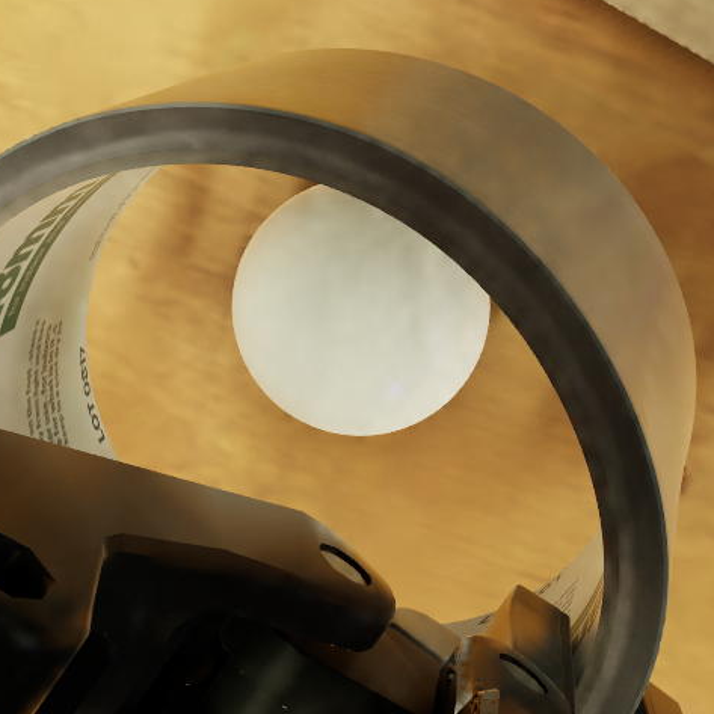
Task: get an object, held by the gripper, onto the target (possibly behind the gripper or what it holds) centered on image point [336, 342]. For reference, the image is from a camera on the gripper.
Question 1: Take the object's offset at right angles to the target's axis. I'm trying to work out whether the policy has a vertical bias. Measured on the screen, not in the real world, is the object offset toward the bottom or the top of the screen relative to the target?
Bottom
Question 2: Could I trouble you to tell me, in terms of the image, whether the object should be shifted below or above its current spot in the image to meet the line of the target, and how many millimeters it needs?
Above, 1.1 mm
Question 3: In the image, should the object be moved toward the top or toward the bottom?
Top
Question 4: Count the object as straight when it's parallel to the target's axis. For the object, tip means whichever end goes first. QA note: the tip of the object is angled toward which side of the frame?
Right
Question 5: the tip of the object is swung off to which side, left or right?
right
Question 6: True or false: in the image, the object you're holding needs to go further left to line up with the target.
True
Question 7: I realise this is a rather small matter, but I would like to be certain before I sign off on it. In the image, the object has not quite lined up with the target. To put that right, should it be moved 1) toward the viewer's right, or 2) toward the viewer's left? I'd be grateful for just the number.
2
